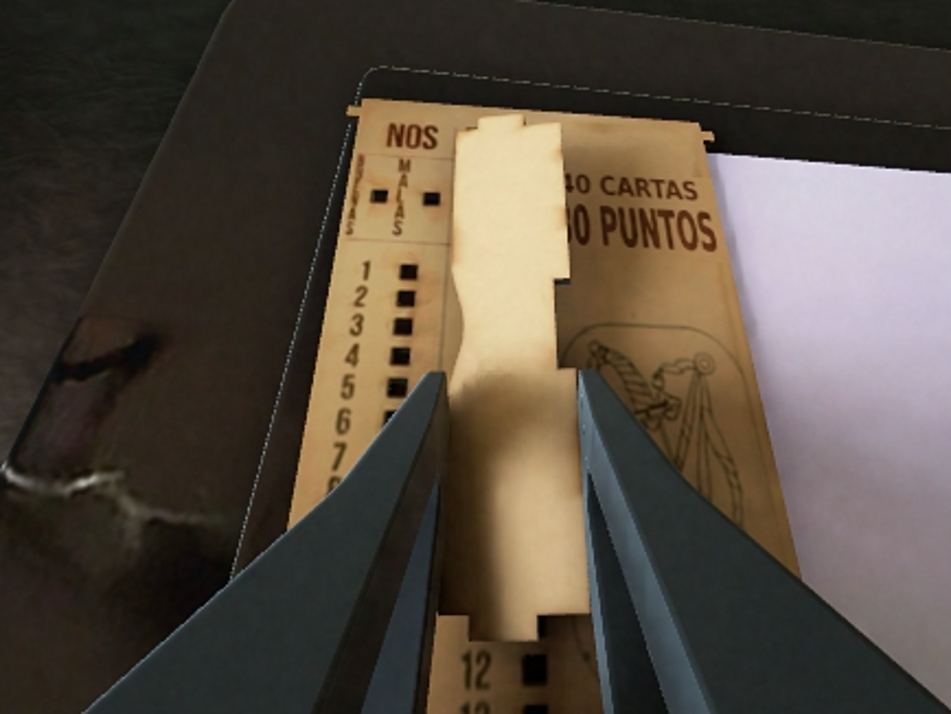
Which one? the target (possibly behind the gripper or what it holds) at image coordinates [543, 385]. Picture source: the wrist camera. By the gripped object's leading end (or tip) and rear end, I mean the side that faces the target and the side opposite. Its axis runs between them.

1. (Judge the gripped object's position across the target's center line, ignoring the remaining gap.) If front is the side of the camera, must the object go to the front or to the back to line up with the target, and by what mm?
To the front, 3.6 mm.

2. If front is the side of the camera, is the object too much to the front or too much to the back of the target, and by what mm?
Too much to the back, 3.6 mm.

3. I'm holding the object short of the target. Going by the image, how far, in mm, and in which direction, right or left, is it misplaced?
8.2 mm, left

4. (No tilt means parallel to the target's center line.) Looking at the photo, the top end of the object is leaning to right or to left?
left

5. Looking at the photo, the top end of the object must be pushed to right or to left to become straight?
right

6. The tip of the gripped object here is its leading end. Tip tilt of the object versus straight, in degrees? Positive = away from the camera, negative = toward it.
+9°
